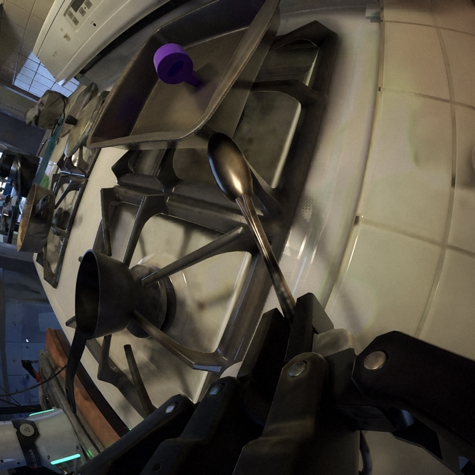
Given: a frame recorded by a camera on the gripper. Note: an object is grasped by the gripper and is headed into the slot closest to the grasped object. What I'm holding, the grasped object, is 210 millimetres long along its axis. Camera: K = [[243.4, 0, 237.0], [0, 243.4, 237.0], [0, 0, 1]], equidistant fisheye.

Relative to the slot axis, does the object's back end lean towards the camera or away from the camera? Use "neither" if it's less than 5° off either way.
neither
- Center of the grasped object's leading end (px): x=213, y=134
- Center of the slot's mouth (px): x=175, y=68
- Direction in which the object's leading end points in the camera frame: [-0.35, -0.84, 0.42]
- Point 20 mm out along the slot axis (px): x=178, y=75
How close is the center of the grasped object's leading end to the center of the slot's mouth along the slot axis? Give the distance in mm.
Unclear from this far: roughly 112 to 140 mm. A closer look would help.
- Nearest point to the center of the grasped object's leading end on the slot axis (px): x=208, y=136
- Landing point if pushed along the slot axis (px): x=178, y=67
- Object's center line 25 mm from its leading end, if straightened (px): x=225, y=159
